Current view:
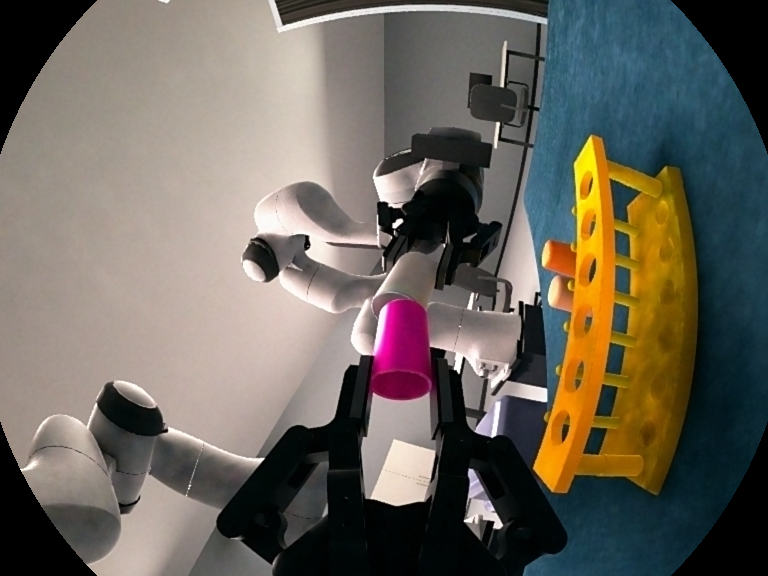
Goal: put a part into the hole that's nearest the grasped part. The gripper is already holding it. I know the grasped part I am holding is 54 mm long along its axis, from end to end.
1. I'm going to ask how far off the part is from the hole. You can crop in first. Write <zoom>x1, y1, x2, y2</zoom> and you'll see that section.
<zoom>300, 270, 460, 430</zoom>
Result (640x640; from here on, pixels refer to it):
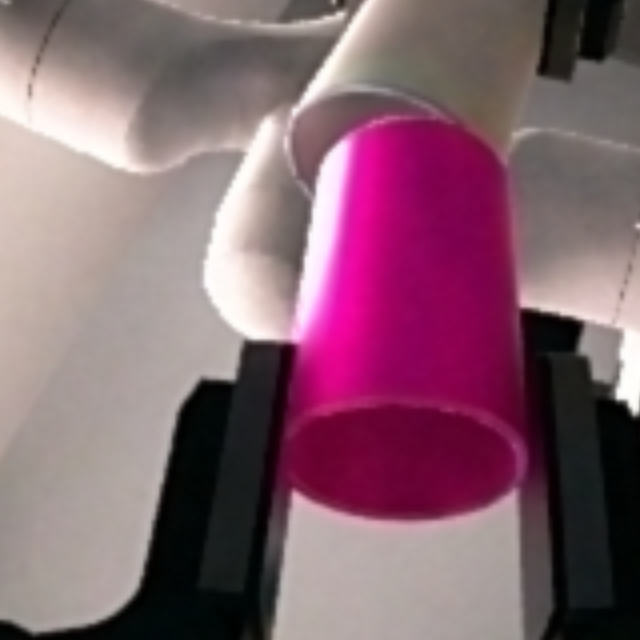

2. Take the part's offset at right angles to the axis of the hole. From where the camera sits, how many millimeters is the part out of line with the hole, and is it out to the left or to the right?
4.3 mm, to the right

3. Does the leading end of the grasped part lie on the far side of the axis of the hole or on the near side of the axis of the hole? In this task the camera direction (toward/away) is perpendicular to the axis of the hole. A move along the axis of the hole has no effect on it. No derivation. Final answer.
near side

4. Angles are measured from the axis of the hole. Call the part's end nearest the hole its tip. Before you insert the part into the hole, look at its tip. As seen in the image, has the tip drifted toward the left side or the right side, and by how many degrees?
The left side, 15 degrees

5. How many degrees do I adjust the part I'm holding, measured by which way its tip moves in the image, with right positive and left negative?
15°
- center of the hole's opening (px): (387,170)
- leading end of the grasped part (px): (415,172)
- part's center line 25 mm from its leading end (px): (411,299)
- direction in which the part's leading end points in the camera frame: [0.07, -0.65, 0.75]
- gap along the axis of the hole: 3.8 mm
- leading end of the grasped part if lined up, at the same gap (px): (380,186)
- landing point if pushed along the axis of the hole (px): (422,156)
